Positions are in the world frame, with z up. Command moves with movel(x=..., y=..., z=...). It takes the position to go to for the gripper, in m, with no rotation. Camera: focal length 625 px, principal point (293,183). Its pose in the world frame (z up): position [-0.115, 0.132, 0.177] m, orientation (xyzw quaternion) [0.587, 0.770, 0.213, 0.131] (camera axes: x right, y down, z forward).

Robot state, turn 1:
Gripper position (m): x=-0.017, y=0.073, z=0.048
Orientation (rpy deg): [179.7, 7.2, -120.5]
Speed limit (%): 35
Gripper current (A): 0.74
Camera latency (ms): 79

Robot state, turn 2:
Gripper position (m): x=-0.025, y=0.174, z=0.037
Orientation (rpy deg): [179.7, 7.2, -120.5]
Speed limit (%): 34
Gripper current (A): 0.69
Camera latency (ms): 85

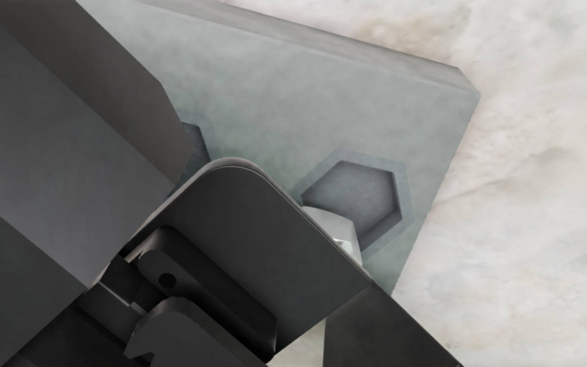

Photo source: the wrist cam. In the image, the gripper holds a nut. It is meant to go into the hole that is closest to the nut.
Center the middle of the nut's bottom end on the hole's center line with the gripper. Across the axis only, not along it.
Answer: movel(x=-0.033, y=0.183, z=0.037)

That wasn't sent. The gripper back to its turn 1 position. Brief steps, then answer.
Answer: Now at x=-0.025, y=0.174, z=0.037
Move by x=0.008, y=-0.101, z=0.011
x: -0.025 + 0.008 = -0.017
y: 0.174 - 0.101 = 0.073
z: 0.037 + 0.011 = 0.048
Final answer: movel(x=-0.017, y=0.073, z=0.048)
